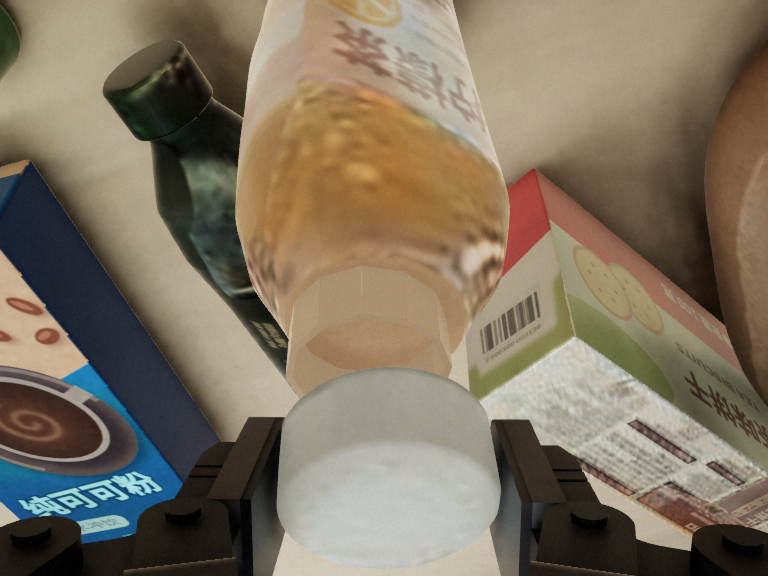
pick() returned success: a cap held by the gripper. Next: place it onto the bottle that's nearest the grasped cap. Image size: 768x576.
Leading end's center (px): (385, 435)
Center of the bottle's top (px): (368, 373)
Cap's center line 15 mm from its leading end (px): (389, 504)
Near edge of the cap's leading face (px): (384, 364)
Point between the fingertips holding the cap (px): (388, 478)
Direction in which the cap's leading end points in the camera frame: [-0.05, -0.66, 0.75]
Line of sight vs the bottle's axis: 49°
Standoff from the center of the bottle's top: 0.015 m
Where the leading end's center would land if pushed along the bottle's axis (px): (383, 373)
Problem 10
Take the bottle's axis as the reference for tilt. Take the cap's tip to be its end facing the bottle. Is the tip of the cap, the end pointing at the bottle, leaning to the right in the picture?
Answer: No
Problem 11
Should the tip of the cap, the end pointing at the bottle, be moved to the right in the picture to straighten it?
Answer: Yes
